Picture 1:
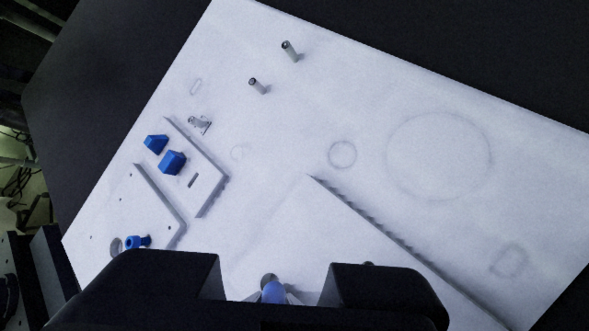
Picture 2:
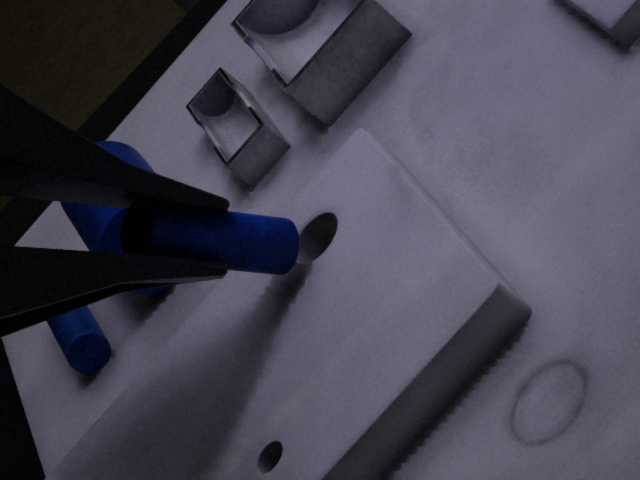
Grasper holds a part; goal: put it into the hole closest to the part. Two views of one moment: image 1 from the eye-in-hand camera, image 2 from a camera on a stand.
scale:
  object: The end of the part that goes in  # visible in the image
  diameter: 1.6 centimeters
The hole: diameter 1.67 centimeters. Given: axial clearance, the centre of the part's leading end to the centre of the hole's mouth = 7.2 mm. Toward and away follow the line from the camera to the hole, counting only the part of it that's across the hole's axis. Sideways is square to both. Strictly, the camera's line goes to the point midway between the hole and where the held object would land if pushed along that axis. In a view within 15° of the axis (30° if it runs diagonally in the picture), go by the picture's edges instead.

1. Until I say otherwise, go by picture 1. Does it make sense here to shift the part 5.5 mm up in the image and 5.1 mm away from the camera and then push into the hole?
No. Tilt the part's rear end 14.8° up in the image and 22.6° away from the camera, pivoting on its leading end. Then make that move, and push it straight in.
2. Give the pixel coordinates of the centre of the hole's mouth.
[270, 285]
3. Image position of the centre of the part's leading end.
[274, 293]
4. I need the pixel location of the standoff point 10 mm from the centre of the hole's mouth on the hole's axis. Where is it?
[263, 289]
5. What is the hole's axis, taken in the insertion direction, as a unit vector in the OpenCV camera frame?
[0.41, 0.19, 0.89]
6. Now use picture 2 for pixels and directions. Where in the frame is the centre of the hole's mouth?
[315, 237]
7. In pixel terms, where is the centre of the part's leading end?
[283, 246]
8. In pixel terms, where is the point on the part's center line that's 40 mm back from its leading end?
[163, 233]
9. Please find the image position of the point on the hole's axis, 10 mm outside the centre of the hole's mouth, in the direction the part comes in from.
[290, 218]
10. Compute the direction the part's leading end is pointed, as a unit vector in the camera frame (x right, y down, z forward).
[0.79, 0.09, 0.61]
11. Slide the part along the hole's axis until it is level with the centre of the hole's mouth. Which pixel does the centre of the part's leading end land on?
[301, 260]
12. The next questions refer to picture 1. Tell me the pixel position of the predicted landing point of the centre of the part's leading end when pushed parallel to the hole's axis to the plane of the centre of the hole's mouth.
[278, 290]
